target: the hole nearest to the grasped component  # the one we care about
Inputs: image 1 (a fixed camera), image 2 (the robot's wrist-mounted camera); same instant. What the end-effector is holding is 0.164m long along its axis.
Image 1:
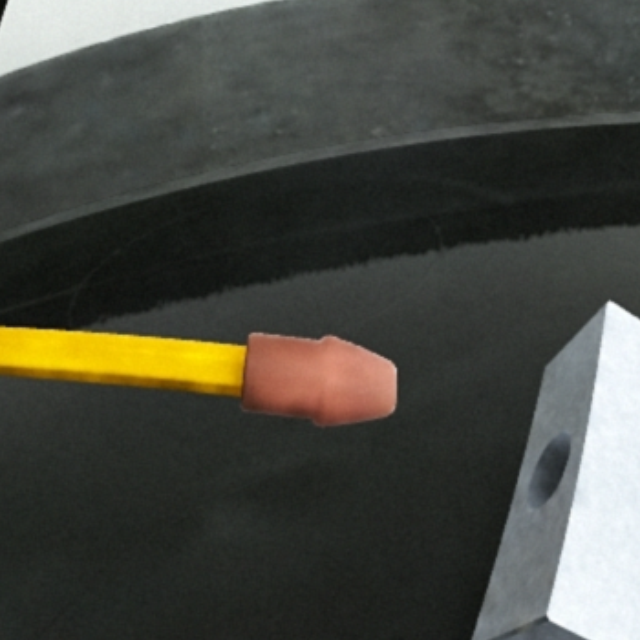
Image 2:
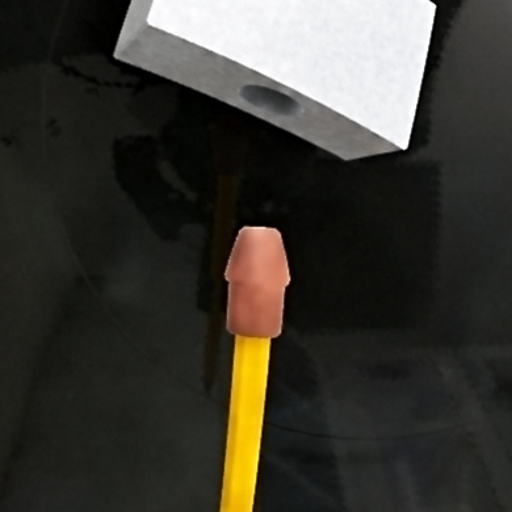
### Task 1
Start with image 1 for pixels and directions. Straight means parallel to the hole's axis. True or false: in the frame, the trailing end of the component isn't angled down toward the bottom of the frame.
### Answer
False
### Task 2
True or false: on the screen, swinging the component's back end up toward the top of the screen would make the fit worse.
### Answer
False
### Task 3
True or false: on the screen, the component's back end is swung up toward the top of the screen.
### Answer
False
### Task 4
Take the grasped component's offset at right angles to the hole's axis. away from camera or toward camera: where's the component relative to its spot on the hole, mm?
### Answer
toward camera, 5.5 mm
